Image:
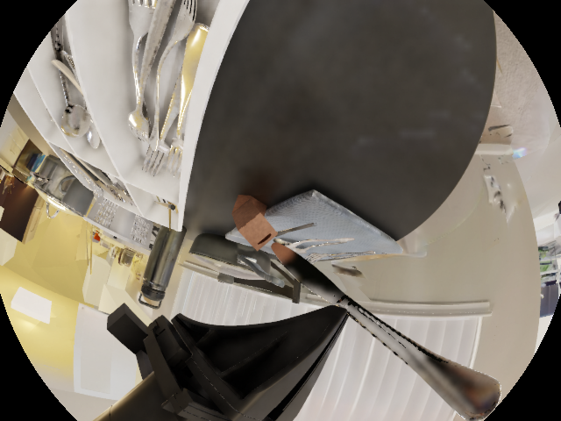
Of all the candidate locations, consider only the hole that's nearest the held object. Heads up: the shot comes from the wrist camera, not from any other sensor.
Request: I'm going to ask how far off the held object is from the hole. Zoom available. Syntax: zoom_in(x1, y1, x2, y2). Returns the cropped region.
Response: zoom_in(220, 200, 320, 300)
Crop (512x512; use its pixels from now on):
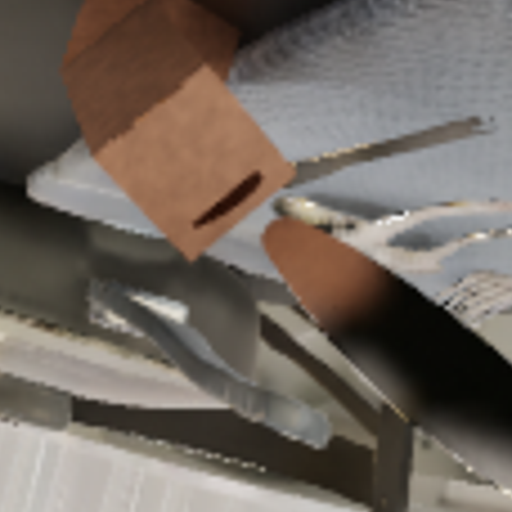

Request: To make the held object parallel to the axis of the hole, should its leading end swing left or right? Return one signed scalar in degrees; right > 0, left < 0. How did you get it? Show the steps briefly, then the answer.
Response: Leading end at [269, 224]
50 mm back along its center line: [386, 323]
If it were straight, that would be at [358, 347]
The difference has a component of 28.9 px right
At about 5.53 px/mm, that's 28.9 / 5.53 = 5.2 mm
Its rear end leans asin(5.2 / 50) = 6° that way, so its leading end points left
Answer: 6

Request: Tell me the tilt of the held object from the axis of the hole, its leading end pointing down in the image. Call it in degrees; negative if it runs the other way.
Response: 4

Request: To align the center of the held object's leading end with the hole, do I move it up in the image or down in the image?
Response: up

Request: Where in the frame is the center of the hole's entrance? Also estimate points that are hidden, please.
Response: [229, 202]

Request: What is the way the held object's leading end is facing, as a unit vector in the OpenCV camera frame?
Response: [-0.43, -0.20, 0.88]

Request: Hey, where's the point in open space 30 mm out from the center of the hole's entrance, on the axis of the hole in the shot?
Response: [271, 266]

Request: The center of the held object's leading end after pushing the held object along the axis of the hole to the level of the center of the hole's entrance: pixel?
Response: [258, 209]
